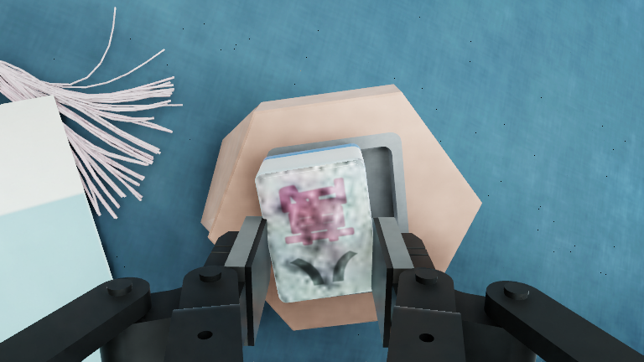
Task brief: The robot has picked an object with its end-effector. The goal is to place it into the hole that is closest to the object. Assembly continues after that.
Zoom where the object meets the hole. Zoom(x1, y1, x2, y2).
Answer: zoom(100, 32, 430, 362)
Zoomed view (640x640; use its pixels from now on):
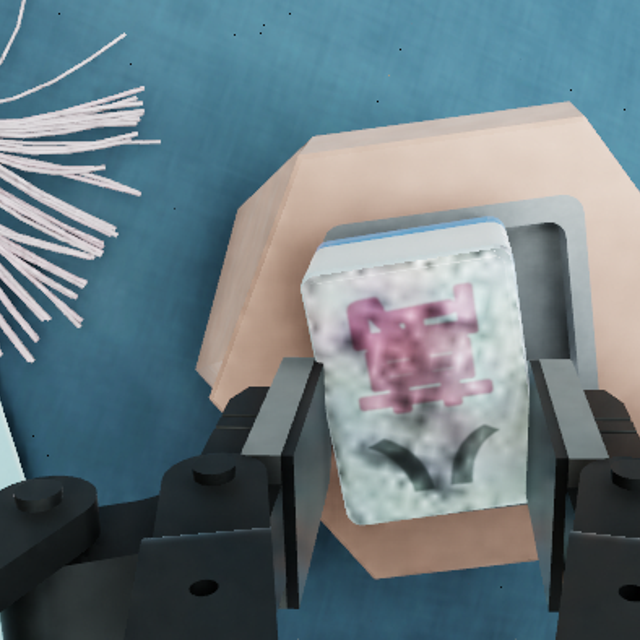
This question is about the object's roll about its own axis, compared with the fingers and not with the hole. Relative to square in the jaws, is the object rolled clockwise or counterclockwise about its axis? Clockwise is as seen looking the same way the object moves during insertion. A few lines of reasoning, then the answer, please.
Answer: Across its leading end, its midline runs from (336, 359) to (519, 332)
Square in the fingers, that would run from (335, 345) to (520, 347)
So it's rolled about 9° counterclockwise
Final answer: Counterclockwise
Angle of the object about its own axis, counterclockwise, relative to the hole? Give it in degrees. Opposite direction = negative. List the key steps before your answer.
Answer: Across its leading end, its midline runs from (336, 359) to (519, 332)
Matched to the hole, that would run from (336, 357) to (519, 334)
So it's rolled about 1° counterclockwise
Final answer: 1
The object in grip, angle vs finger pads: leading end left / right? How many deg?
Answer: 0°
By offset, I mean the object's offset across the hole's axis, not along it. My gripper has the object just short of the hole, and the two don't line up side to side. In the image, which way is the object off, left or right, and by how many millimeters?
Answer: Left, 7.7 mm
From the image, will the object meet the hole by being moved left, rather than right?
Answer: No
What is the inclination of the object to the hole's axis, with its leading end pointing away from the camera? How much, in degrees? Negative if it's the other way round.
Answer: 1
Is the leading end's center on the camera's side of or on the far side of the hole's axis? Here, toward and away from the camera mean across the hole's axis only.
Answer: Camera's side
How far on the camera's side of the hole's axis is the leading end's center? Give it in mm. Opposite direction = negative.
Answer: 4.9
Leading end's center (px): (427, 346)
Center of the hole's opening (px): (471, 366)
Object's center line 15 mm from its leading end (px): (426, 378)
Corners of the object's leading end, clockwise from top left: (313, 241), (502, 212), (534, 444), (358, 469)
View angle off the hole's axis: 22°
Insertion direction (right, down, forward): [0.01, -0.30, 0.95]
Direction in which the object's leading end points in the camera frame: [0.01, -0.29, 0.96]
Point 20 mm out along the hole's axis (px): (475, 414)
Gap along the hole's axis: 2.0 mm
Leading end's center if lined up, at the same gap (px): (471, 371)
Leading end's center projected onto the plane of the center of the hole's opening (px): (427, 342)
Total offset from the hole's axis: 9.1 mm
